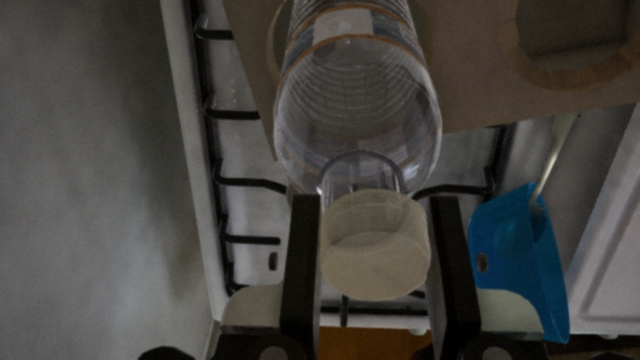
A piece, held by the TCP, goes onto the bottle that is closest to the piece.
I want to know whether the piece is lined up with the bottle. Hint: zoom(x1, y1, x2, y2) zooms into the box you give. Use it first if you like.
zoom(260, 10, 570, 320)
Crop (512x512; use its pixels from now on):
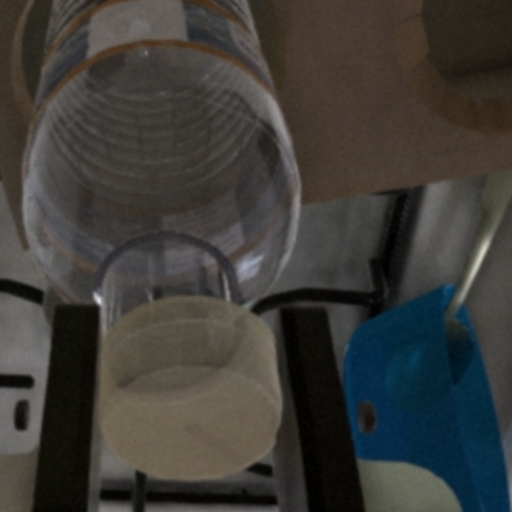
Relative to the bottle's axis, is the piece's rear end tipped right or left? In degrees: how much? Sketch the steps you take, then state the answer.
Leading end at [187, 361]
10 mm back along its center line: [190, 411]
If it were straight, that would be at [191, 406]
The difference has a component of 1.2 px left
At about 6.91 px/mm, that's 1.2 / 6.91 = 0.2 mm
Its rear end leans asin(0.2 / 10) = 1° that way, so its leading end points right
Answer: Left, 1 deg
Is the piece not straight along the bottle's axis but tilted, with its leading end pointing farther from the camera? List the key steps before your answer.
Leading end at [187, 361]
10 mm back along its center line: [190, 411]
If it were straight, that would be at [191, 406]
The difference has a component of 4.8 px farther from the camera
At about 5.0 px/mm, that's 4.8 / 5.0 = 1.0 mm
Its rear end leans asin(1.0 / 10) = 6° that way, so its leading end points closer to the camera
Answer: No
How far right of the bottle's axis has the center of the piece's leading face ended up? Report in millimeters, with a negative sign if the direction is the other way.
3.1
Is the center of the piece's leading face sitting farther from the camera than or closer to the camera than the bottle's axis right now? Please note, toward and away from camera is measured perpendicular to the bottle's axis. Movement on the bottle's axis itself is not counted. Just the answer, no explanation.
Closer
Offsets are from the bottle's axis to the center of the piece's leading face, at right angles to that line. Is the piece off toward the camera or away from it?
toward
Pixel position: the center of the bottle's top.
[166, 329]
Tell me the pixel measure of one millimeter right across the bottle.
5.4
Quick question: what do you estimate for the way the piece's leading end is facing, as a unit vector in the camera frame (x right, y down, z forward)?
[0.03, -0.66, 0.75]
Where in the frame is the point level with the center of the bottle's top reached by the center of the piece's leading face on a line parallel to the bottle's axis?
[179, 272]
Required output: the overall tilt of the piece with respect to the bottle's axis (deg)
6 deg
